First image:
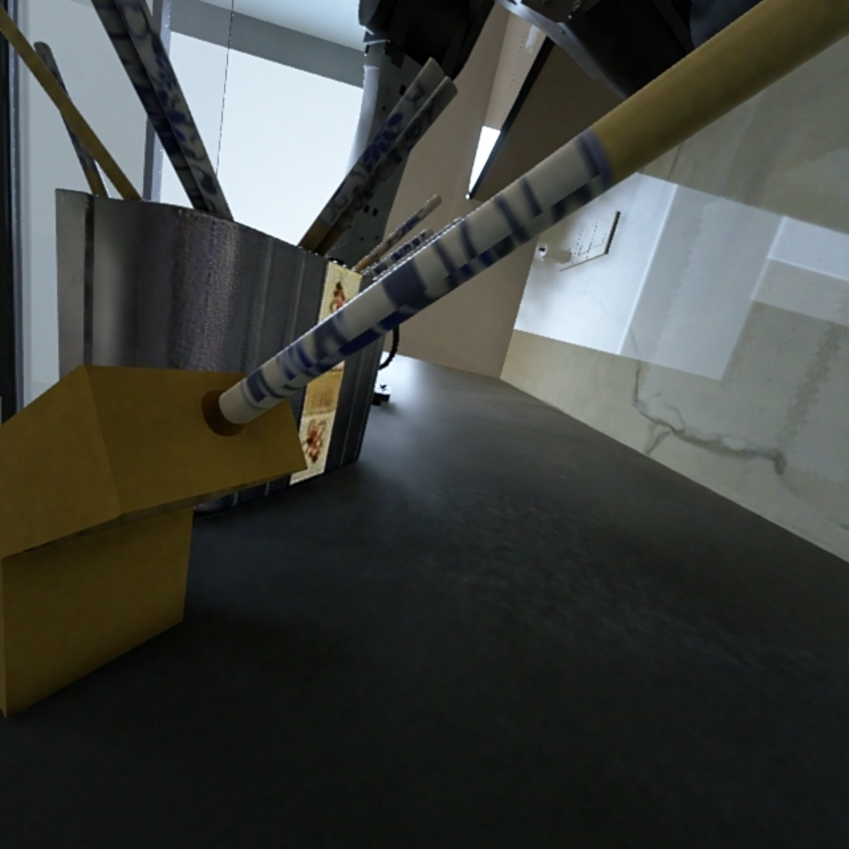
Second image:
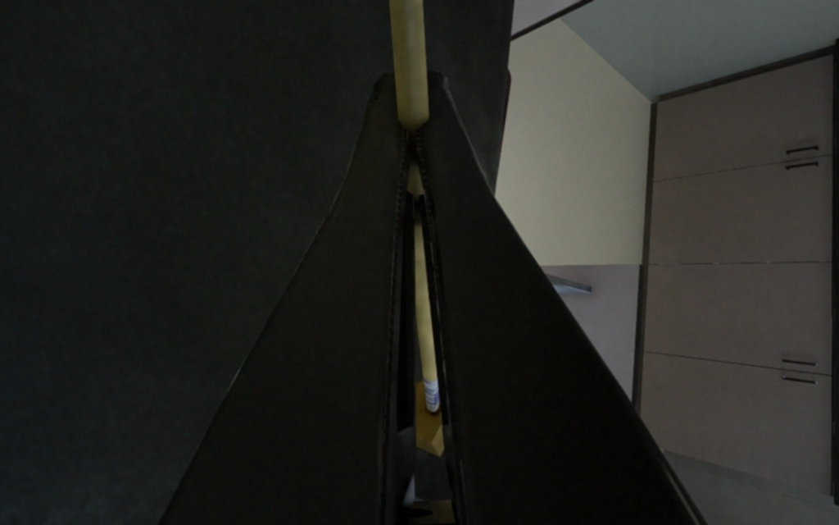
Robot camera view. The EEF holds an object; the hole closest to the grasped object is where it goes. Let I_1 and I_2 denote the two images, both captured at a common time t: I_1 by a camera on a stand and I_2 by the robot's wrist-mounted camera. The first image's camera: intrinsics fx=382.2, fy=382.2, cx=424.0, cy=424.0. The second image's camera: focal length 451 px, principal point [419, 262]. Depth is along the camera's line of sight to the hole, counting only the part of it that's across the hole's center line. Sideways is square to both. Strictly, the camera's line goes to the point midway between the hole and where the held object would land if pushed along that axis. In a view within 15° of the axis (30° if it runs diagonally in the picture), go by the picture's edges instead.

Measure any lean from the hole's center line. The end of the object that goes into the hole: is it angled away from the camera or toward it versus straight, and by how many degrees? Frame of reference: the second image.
Away from the camera, 6°
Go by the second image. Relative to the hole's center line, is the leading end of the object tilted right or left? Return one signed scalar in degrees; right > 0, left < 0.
-4
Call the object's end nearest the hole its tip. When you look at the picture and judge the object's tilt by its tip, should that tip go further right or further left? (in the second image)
The tip should go further right.
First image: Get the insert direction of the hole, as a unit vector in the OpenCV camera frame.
[-0.85, 0.28, 0.44]
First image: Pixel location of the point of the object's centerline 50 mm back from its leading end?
[452, 260]
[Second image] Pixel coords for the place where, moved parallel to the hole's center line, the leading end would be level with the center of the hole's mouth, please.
[433, 407]
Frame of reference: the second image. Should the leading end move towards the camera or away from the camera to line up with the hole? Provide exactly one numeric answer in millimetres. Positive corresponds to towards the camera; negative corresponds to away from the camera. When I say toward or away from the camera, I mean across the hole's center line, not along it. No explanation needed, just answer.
0
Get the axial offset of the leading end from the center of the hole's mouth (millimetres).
3 mm
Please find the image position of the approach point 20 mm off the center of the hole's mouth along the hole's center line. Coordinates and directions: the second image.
[429, 397]
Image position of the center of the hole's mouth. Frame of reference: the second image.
[433, 407]
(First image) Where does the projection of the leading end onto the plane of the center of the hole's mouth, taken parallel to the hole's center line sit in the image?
[225, 413]
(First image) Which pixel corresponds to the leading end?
[234, 409]
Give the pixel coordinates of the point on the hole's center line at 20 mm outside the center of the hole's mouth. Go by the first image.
[297, 378]
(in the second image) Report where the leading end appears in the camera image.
[432, 405]
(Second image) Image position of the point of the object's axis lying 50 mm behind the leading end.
[431, 385]
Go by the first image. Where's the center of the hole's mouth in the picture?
[226, 412]
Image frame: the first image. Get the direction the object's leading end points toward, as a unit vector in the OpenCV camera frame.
[-0.81, 0.39, 0.43]
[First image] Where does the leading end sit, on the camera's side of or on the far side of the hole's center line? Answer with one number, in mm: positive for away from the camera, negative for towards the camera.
0
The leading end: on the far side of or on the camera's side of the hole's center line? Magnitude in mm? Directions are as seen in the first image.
0 mm
